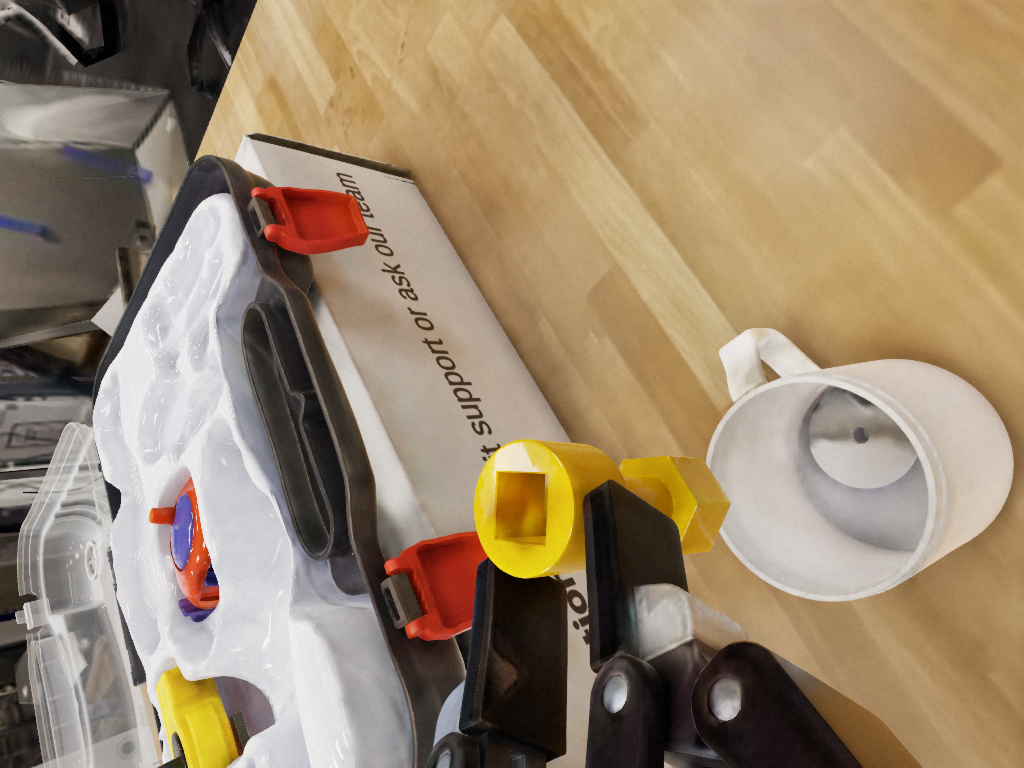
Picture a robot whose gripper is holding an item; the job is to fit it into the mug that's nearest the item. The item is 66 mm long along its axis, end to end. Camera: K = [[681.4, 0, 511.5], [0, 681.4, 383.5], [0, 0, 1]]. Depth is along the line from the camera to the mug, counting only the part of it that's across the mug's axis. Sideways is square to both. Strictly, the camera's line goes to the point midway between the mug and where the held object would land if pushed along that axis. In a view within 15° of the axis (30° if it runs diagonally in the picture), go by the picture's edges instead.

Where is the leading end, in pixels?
(683, 505)
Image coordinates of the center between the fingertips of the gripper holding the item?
(574, 540)
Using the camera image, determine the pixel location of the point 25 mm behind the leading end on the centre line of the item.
(632, 506)
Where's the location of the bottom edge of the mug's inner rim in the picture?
(850, 593)
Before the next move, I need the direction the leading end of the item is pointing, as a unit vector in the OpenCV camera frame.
[0.69, 0.12, 0.71]
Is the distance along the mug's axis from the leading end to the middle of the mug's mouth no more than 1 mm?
No
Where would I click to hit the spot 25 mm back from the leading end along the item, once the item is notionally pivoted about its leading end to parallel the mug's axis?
(631, 519)
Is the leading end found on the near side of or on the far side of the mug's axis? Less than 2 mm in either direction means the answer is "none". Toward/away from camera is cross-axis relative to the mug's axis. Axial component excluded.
Far side
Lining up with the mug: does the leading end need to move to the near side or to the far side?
Near side
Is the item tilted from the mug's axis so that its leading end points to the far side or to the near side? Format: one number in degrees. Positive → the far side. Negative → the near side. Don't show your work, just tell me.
+3
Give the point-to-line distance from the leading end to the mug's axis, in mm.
23.7
